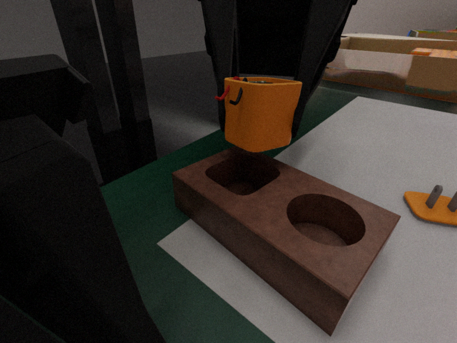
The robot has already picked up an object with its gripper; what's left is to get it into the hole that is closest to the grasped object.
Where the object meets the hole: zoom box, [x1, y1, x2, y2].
[170, 60, 350, 240]
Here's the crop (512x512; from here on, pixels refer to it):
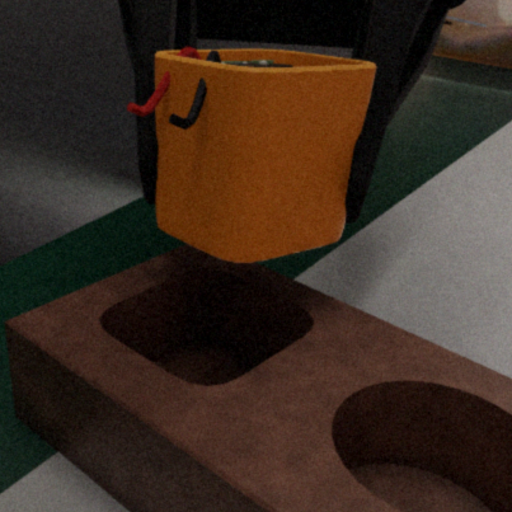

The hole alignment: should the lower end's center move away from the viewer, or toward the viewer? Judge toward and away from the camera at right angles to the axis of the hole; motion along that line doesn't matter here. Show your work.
Lower end at (247, 234), hole at (207, 319)
Gap along the axis ≈ 17.0 mm
Pushed straight in, it lands at (240, 305)
Its miss has a component of 16.8 px away from the viewer
Scale that way ≈ 2.46 px/mm
Offset = 16.8 / 2.46 = 6.8 mm
Answer: Toward

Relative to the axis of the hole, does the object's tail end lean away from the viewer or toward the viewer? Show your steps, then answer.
If it were straight, the object would be seen about 65° from end-on
It's seen about 72° from end-on
Its tail end leans 72 - 65 = 7° away from the viewer, so its lower end points toward the viewer
Answer: Away

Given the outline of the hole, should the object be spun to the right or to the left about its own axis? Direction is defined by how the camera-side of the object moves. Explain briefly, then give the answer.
Across its lower end, its midline runs from (185, 247) to (302, 222)
Matched to the hole, that would run from (194, 251) to (293, 219)
So it's rolled about 9° to the left
Answer: Right

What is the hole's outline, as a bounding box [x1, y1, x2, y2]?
[101, 268, 313, 386]

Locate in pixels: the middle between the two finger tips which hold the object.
(249, 197)

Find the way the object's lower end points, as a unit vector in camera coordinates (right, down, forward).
[-0.04, 0.90, 0.43]

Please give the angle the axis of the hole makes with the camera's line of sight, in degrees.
58°

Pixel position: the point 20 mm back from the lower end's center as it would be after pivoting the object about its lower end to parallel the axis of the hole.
(256, 138)
